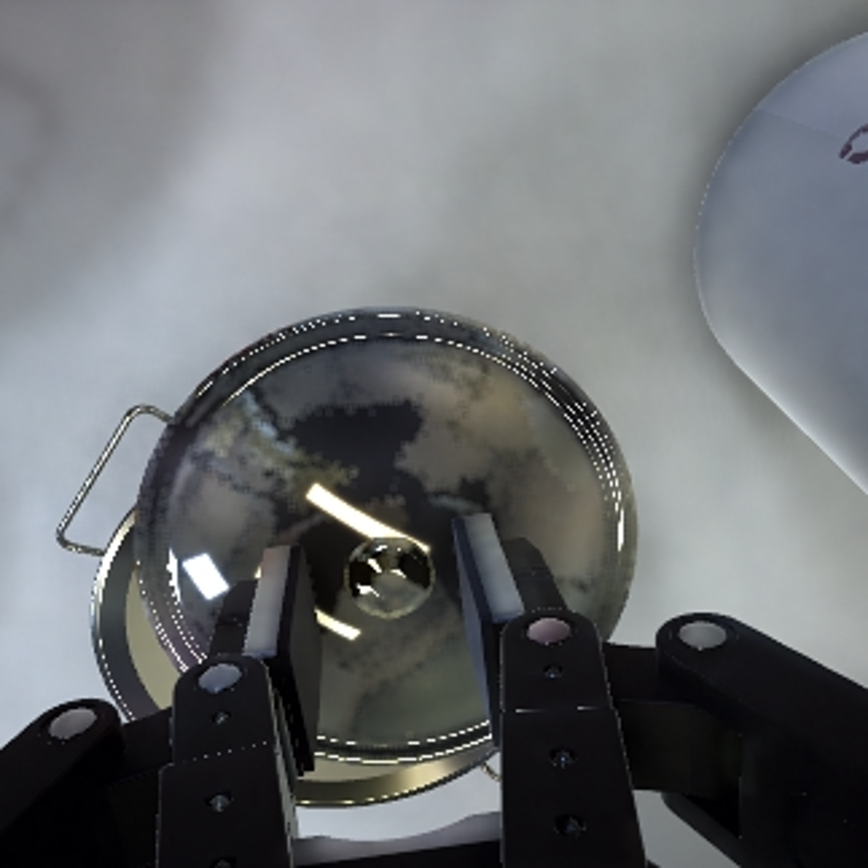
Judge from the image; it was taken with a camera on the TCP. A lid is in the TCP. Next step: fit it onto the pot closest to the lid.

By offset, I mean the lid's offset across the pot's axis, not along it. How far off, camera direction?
26.4 mm too close to the camera.

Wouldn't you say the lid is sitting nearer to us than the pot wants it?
Yes

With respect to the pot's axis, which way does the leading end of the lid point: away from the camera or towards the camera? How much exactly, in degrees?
Away, 7.7°

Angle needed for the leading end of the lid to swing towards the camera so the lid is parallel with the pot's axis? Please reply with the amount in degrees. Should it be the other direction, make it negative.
+7.7

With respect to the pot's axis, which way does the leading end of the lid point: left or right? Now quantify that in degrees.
Right, 0.6°
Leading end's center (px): (387, 554)
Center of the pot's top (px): (335, 635)
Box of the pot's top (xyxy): [89, 418, 573, 806]
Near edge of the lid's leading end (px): (376, 306)
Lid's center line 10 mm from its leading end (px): (389, 579)
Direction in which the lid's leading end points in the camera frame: [-0.04, -0.35, 0.94]
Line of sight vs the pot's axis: 38.0°
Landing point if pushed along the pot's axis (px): (384, 523)
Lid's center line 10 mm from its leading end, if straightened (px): (390, 586)
